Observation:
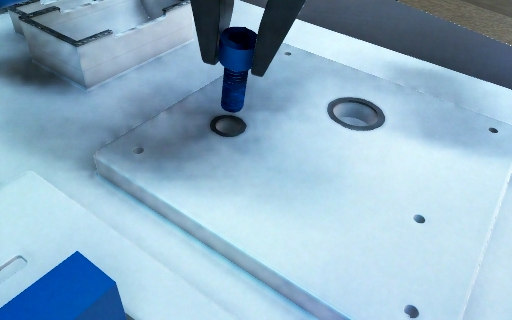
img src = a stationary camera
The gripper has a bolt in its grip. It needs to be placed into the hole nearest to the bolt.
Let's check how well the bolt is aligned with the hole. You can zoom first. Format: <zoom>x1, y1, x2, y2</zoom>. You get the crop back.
<zoom>160, 10, 320, 170</zoom>
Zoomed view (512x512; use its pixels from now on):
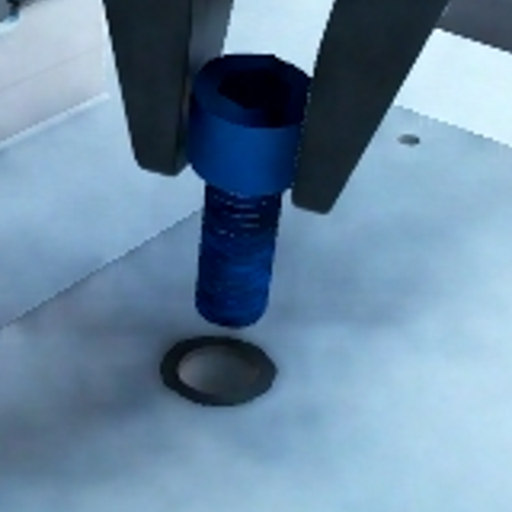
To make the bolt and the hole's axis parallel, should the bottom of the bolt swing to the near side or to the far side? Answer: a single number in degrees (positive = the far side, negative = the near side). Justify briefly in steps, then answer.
Bottom at [230, 306]
20 mm back along its center line: [248, 157]
If it were straight, that would be at [235, 138]
The difference has a component of 15.4 px to the near side
At about 4.73 px/mm, that's 15.4 / 4.73 = 3.3 mm
Its upper end leans asin(3.3 / 20) = 9° that way, so its bottom points to the far side
=> -9
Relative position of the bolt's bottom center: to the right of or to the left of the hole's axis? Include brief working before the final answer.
Bottom at [230, 306], hole at [218, 369]
Gap along the axis ≈ 5.3 mm
Pushed straight in, it lands at [229, 346]
Its miss has a component of 10.7 px right
Scale that way ≈ 9.02 px/mm
Offset = 10.7 / 9.02 = 1.2 mm
=> right
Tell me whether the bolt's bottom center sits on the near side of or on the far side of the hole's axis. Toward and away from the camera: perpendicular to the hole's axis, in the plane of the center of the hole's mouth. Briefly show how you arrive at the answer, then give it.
Bottom at [230, 306], hole at [218, 369]
Gap along the axis ≈ 5.3 mm
Pushed straight in, it lands at [229, 346]
Its miss has a component of 23.8 px to the far side
Scale that way ≈ 5.3 px/mm
Offset = 23.8 / 5.3 = 4.5 mm
=> far side
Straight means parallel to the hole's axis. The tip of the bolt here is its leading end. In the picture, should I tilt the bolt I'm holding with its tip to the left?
No
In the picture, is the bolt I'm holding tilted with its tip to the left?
Yes
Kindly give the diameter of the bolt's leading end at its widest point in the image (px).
72
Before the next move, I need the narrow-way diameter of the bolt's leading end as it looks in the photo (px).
49
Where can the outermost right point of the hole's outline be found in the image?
[258, 370]
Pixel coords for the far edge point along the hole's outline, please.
[218, 346]
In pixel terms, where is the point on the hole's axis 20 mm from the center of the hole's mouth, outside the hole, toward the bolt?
[221, 207]
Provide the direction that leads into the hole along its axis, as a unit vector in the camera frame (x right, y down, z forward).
[-0.06, 0.75, 0.66]
